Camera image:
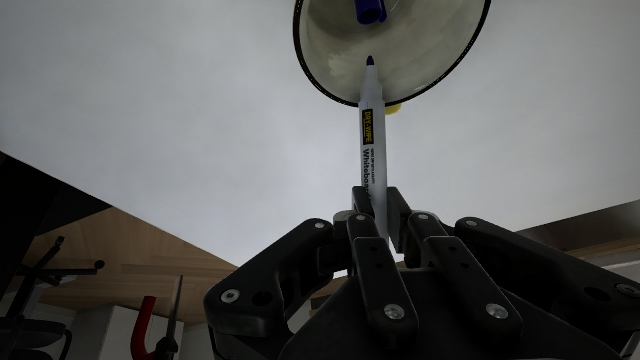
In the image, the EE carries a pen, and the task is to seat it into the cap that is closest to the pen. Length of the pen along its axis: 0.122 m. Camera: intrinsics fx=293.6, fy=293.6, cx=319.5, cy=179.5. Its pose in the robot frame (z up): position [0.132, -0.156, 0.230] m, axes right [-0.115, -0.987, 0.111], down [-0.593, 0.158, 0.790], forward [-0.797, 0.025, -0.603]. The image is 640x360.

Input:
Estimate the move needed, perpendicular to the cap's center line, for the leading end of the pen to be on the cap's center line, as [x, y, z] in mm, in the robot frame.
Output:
[-2.4, -5.0, -1.3]
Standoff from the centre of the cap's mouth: 26.9 mm
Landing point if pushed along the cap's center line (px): [362, 14]
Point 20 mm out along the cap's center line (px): [375, 46]
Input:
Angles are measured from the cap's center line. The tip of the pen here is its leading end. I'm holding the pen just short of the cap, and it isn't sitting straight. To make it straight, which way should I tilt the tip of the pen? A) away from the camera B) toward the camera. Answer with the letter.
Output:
A
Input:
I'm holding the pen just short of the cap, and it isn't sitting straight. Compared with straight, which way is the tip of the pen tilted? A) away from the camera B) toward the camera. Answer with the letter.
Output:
B
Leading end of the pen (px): [369, 55]
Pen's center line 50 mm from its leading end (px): [372, 139]
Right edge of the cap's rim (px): [380, 12]
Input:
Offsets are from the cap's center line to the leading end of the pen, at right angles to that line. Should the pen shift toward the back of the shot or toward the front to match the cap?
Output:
Toward the back
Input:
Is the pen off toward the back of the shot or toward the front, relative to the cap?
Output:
Toward the front
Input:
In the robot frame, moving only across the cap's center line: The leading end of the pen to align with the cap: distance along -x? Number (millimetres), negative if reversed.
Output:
+2.4
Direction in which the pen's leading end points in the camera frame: [-0.02, -1.00, 0.06]
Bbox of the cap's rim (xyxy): [358, 8, 380, 23]
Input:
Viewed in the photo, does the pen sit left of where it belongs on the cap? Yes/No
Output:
Yes
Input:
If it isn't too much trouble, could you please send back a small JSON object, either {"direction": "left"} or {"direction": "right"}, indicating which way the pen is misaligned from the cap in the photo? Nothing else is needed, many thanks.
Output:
{"direction": "left"}
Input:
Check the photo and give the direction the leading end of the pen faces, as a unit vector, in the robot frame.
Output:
[0.55, -0.13, -0.83]
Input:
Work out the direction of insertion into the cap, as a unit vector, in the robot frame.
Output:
[0.49, 0.00, -0.87]
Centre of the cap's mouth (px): [369, 16]
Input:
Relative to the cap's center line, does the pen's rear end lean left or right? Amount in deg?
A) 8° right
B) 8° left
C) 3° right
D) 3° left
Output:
B
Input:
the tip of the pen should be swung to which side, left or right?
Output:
left
